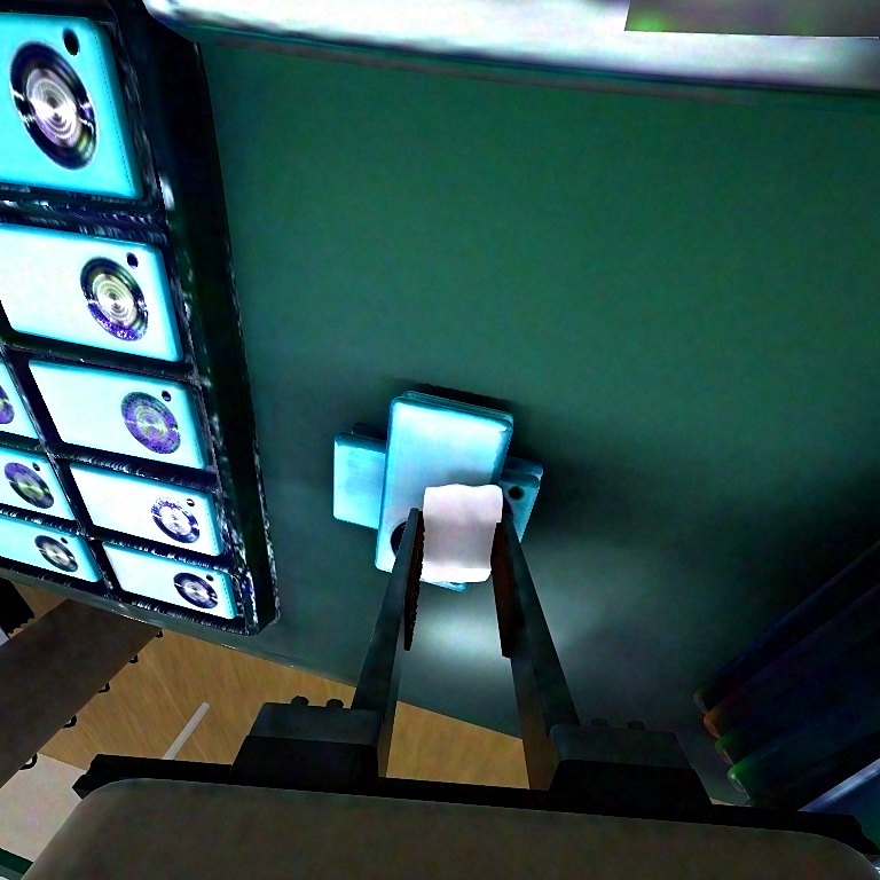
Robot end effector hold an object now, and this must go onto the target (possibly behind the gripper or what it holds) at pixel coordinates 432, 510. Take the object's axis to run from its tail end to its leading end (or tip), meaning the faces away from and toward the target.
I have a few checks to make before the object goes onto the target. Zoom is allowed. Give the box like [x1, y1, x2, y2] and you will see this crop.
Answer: [260, 320, 670, 730]
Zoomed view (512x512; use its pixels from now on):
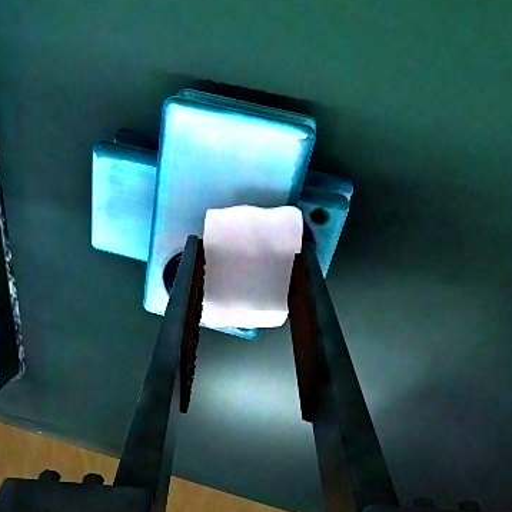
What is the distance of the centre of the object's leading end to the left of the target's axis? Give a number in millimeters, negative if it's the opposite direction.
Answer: -15.7
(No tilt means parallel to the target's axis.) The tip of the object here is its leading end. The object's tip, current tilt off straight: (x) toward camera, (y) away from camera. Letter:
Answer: x
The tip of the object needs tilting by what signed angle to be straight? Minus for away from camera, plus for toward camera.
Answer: -2.8°
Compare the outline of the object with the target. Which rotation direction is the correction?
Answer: Clockwise
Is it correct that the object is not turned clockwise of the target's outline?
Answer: Yes
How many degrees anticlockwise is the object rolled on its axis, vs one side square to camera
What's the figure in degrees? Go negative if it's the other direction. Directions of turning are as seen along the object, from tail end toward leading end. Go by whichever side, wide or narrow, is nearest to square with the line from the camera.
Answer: -5.4
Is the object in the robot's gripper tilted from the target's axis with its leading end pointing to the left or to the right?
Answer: Left
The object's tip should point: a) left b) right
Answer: b
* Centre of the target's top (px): [215, 237]
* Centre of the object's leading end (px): [249, 267]
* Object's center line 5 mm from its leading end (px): [249, 278]
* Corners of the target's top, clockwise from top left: [163, 102], [314, 135], [256, 343], [143, 312]
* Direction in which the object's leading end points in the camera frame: [0.04, -0.49, 0.87]
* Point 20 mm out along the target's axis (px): [203, 271]
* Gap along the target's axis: 11.0 mm
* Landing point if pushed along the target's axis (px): [253, 249]
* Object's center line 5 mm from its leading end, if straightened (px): [247, 277]
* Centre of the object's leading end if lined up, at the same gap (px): [209, 255]
